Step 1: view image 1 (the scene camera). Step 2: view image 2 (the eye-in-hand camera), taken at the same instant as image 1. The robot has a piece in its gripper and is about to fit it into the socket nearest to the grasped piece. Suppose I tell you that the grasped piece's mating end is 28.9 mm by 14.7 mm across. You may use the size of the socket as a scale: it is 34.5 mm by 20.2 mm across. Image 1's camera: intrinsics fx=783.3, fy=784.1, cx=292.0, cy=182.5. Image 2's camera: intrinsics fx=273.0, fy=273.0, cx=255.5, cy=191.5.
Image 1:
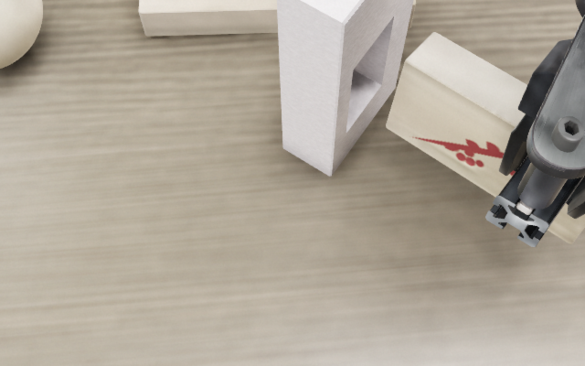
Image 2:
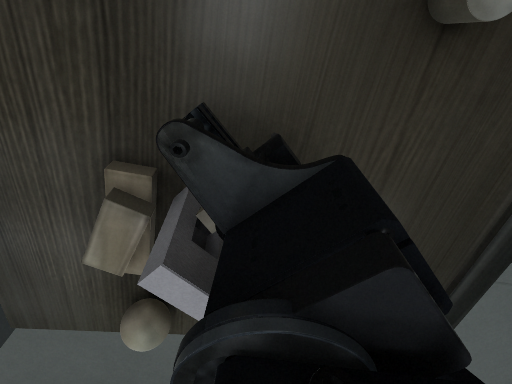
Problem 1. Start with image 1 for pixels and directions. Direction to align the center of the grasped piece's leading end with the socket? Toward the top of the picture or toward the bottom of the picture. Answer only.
down
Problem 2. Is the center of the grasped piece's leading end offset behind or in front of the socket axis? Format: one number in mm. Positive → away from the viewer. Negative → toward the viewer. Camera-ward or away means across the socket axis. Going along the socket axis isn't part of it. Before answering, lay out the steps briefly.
Image 1: leading end at (408, 80), socket at (368, 78)
Image 2: leading end at (210, 213), socket at (208, 231)
Let g be the gap along the axis, d the offset away from image 1's camera, and s the offset downward in image 1
s ≈ -4.6 mm
In image 1 it looks 10.0 mm out along the axis: 0.97 g + 0.22 d = 10.0
In image 2 it looks -7.9 mm across the axis (down is positive): -0.82 d + 0.57 s = -7.9
Solving: g = 8.8 mm, d = 6.4 mm
Final answer: 6.4
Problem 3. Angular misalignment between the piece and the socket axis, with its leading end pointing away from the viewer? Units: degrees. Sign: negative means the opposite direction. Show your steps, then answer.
If it were straight, the piece would be seen about 80° from end-on
It's seen about 76° from end-on
Its tail end leans 80 - 76 = 4° toward the viewer, so its leading end points away from the viewer
Final answer: 4
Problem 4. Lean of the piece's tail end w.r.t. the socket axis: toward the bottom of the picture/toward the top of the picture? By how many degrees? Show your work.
Leading end at (408, 80)
30 mm back along its center line: (499, 136)
If it were straight, that would be at (502, 133)
The difference has a component of 4.6 px toward the bottom of the picture
At about 3.73 px/mm, that's 4.6 / 3.73 = 1.2 mm
Its tail end leans asin(1.2 / 30) = 2° that way, so its leading end points toward the top of the picture
Final answer: down, 2°
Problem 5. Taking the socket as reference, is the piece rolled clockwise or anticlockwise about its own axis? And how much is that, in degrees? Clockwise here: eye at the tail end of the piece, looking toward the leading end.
clockwise, 11°
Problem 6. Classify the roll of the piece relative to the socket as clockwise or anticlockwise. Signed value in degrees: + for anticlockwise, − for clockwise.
-11
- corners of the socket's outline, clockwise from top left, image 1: (394, 15), (381, 85), (345, 134), (353, 70)
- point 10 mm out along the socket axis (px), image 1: (399, 95)
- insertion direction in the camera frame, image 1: [-0.83, -0.51, 0.24]
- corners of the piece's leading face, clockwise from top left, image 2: (208, 196), (222, 212), (211, 234), (194, 215)
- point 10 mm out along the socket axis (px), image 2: (219, 222)
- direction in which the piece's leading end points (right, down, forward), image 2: [-0.79, 0.54, 0.31]
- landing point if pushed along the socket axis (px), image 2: (200, 222)
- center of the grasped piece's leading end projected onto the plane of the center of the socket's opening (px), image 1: (381, 66)
